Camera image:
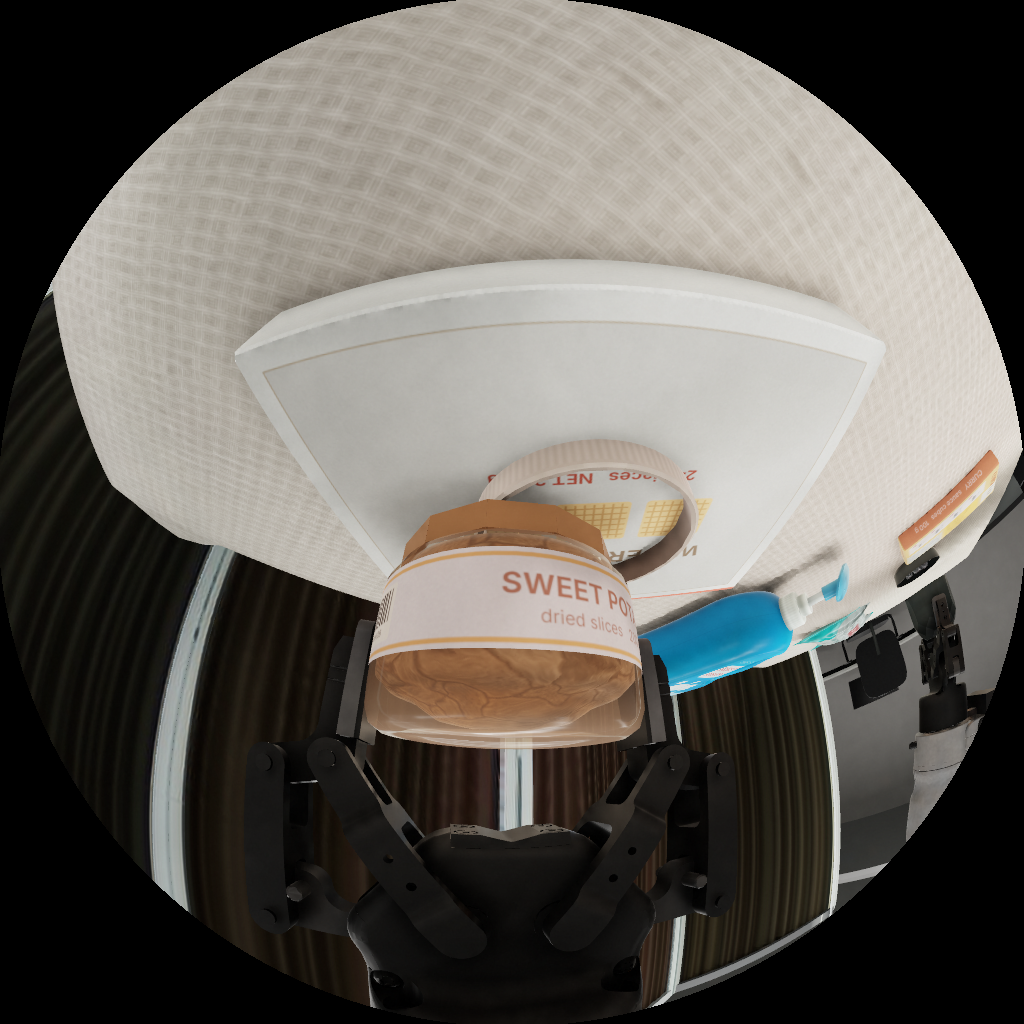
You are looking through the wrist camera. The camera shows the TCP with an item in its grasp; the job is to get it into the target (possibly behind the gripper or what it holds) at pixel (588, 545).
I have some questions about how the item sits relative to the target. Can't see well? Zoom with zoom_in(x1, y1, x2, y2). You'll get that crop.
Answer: zoom_in(240, 350, 830, 940)
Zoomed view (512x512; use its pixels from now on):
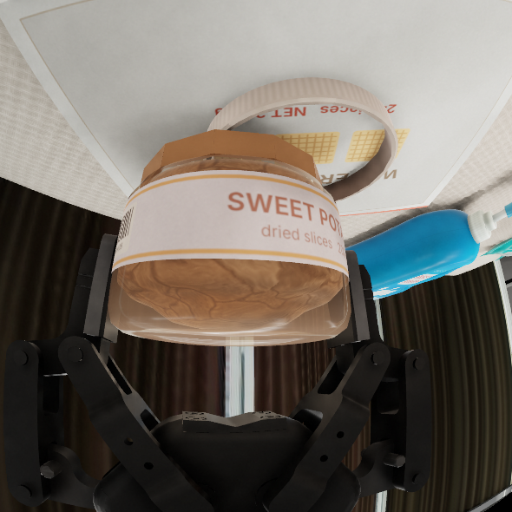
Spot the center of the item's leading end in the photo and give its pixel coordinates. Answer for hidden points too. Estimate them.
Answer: (232, 189)
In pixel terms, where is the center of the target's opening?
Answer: (302, 169)
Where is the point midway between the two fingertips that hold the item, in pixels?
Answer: (231, 245)
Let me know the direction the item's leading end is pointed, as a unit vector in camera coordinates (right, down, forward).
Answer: [0.01, -0.76, 0.65]
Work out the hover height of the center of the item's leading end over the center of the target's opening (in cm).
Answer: 0.5 cm
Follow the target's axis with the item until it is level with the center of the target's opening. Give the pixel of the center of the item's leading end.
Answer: (232, 179)
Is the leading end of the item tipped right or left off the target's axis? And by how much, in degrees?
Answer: 0 degrees
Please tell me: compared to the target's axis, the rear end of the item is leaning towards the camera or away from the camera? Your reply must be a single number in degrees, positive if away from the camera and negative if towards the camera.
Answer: -2
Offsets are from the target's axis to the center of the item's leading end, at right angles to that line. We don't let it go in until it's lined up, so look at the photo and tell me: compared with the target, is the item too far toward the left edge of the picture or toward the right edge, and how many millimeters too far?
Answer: Toward the left edge, 30 mm
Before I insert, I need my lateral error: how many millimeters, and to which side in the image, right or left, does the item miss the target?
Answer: 30 mm, left
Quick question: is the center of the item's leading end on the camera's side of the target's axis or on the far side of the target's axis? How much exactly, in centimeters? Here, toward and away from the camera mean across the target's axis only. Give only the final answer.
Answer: far side, 0.5 cm
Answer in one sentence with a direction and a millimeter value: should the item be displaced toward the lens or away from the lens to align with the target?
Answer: It should be displaced 5 mm toward the lens.
